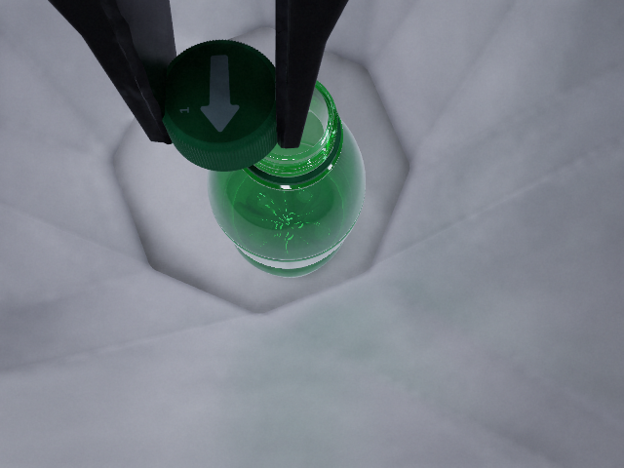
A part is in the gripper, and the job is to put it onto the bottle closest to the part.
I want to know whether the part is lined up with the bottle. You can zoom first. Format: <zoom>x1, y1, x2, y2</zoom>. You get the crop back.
<zoom>70, 0, 450, 380</zoom>
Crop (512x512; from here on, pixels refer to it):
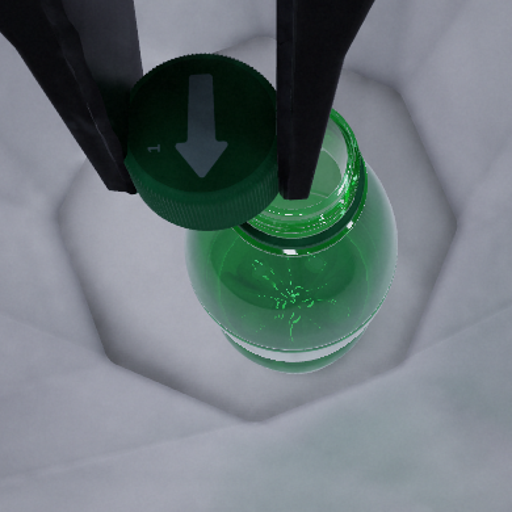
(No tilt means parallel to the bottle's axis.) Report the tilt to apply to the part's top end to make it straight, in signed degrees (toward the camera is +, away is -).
+6°
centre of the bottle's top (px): x=291, y=154
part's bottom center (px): x=209, y=157
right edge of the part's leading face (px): x=288, y=147
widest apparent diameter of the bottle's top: 128 px
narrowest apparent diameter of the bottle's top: 120 px
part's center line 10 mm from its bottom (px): x=203, y=131
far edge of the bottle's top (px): x=282, y=95
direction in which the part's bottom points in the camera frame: [-0.02, 0.27, 0.96]
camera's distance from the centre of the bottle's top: 15.4 cm
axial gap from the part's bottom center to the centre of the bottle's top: 3.9 mm
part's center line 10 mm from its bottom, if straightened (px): x=203, y=136
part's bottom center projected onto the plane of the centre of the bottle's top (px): x=212, y=165
